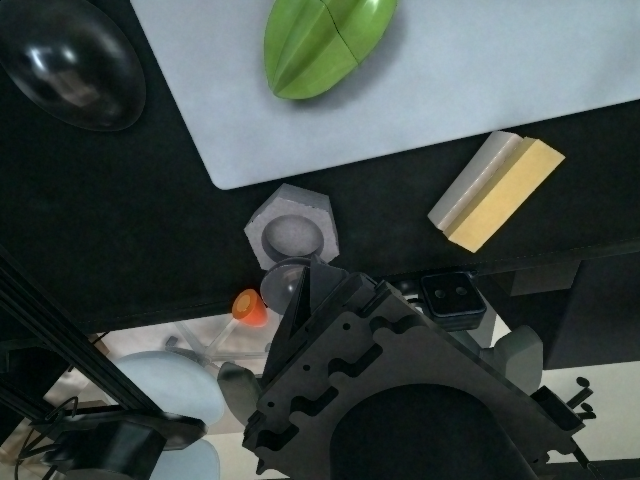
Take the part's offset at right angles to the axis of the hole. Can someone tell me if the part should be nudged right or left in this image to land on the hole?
It should be nudged left.

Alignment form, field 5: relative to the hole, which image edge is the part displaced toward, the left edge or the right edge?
Right edge

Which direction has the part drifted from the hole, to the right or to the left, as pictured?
It has drifted to the right.

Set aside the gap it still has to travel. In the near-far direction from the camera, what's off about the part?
It's too far from the camera.

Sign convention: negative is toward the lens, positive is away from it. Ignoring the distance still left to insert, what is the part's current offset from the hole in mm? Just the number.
18.7

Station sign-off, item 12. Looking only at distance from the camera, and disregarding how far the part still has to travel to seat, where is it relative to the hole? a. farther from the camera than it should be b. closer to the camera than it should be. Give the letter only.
a
